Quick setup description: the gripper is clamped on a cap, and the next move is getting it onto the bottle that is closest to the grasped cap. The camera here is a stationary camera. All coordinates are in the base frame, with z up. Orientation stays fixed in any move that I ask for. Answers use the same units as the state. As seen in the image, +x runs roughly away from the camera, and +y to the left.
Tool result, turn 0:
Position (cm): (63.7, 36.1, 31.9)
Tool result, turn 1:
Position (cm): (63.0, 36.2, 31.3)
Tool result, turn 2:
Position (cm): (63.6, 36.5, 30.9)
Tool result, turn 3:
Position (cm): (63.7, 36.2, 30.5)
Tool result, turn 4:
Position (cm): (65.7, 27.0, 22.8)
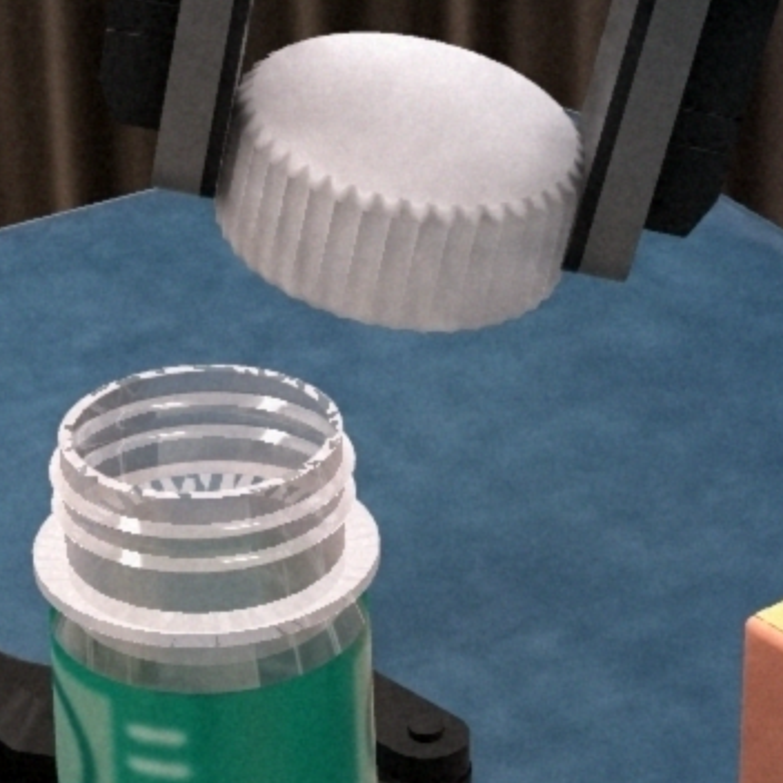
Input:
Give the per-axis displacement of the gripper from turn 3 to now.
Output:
(2.0, -9.2, -7.7)
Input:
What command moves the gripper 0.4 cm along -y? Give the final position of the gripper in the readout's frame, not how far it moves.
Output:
(65.7, 26.6, 22.8)
